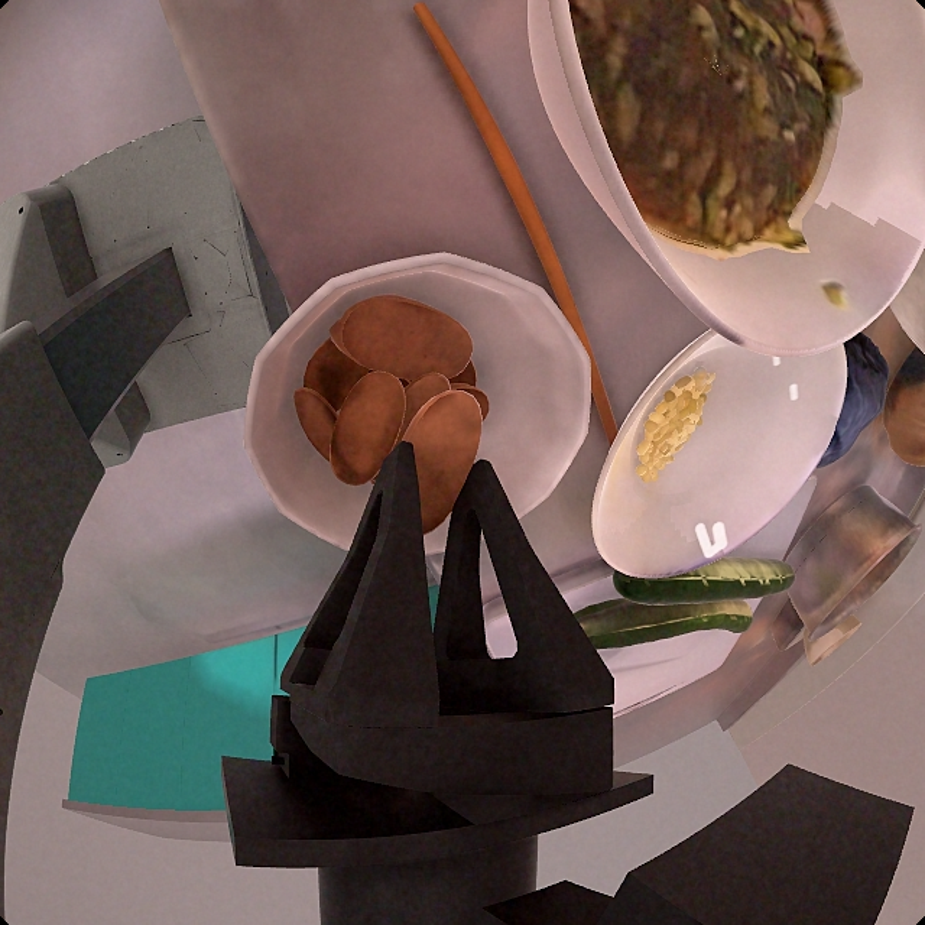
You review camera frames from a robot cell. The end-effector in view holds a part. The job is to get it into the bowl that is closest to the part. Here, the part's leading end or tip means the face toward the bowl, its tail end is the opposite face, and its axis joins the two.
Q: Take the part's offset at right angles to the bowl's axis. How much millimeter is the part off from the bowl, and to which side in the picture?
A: 1.7 mm to the left

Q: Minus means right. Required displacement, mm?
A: -1.7 mm

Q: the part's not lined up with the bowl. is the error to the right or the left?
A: to the left

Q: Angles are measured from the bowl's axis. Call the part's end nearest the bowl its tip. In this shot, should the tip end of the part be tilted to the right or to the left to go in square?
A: It should be tilted to the right.

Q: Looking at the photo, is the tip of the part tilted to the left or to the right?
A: To the left.

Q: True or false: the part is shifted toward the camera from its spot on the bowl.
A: False

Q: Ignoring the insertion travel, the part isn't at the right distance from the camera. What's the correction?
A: Bring it closer to the camera.

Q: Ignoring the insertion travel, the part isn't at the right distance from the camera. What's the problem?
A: It's too far from the camera.

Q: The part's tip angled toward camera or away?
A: away

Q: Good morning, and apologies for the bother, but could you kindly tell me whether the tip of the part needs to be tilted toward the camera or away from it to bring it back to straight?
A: Toward
